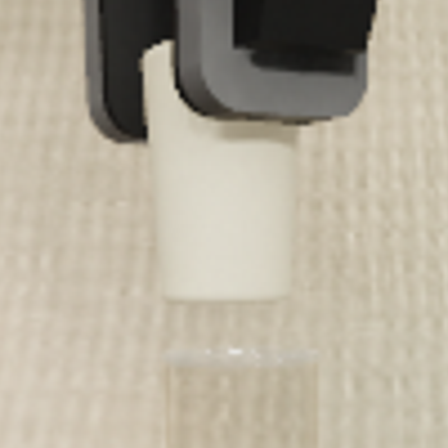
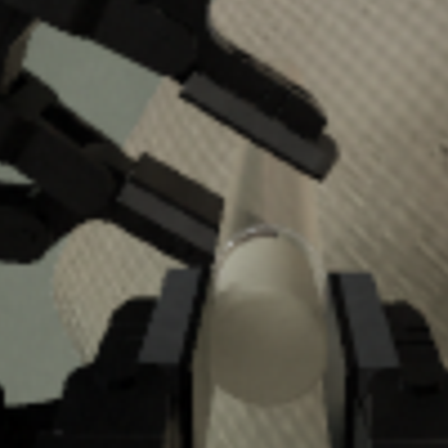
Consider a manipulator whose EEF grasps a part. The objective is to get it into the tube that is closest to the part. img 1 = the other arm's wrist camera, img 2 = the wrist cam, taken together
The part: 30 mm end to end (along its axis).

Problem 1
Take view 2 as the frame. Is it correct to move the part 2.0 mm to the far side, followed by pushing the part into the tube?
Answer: Yes. It's already straight, so go ahead.
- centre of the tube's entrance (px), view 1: (240, 351)
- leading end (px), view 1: (226, 302)
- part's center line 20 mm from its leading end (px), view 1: (223, 137)
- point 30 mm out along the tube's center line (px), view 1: (237, 106)
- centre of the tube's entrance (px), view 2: (268, 278)
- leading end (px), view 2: (267, 279)
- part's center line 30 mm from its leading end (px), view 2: (265, 352)
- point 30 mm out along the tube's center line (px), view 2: (265, 346)
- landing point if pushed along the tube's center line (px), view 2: (267, 267)
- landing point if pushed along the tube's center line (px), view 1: (227, 352)
